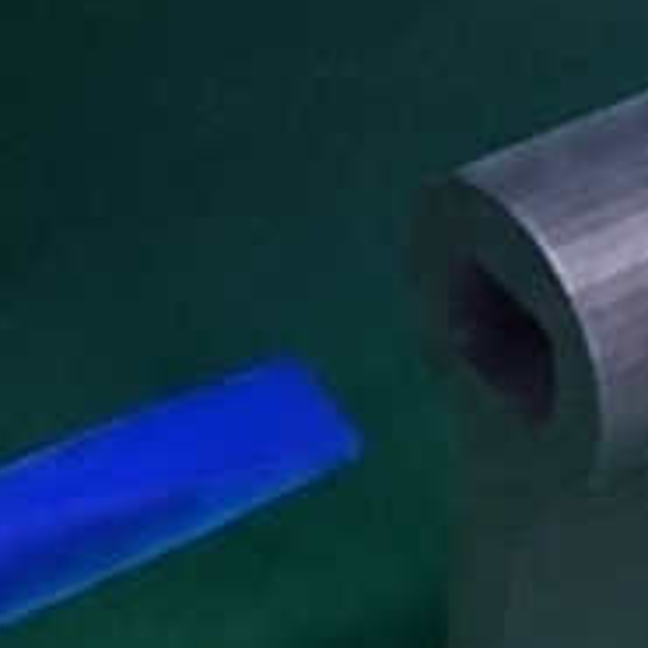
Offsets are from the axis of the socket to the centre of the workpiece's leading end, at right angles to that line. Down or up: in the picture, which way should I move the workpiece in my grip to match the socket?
down
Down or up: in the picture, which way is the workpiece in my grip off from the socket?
up
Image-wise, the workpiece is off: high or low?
High
